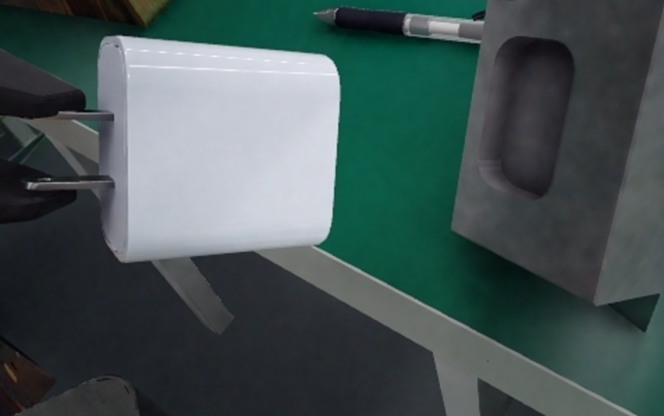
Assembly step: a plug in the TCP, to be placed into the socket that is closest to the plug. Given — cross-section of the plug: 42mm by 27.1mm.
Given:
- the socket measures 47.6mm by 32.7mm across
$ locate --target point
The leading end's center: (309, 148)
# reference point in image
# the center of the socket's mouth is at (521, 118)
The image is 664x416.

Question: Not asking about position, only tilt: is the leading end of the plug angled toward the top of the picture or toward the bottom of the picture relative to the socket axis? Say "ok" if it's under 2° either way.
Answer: ok
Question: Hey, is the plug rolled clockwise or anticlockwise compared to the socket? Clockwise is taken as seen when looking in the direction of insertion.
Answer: Anticlockwise
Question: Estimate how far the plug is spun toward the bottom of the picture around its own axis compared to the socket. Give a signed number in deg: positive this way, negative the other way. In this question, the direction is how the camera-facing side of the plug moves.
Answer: -4.7
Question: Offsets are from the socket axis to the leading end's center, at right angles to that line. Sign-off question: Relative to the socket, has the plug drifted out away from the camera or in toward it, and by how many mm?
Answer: In toward the camera, 10 mm
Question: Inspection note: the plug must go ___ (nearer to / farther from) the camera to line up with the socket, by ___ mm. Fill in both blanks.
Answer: Farther from, 10 mm
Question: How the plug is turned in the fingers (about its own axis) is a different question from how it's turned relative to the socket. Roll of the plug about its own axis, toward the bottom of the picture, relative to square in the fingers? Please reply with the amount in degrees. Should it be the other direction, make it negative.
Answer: -6.0
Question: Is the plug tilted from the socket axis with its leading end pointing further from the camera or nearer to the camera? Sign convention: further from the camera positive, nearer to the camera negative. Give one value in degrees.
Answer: 0.9
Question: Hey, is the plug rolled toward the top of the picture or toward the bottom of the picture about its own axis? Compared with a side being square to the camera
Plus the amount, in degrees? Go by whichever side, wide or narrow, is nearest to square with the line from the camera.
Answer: 8.0° down
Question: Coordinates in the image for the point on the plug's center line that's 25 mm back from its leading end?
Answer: (201, 148)
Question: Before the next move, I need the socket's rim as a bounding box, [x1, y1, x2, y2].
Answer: [473, 33, 580, 209]
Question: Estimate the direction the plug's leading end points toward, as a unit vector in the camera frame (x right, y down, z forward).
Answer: [0.84, -0.06, 0.54]
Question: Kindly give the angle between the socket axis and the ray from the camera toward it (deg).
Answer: 44.5
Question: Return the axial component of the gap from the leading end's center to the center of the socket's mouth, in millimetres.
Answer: 77
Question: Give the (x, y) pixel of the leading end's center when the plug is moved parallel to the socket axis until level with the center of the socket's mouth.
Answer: (545, 148)
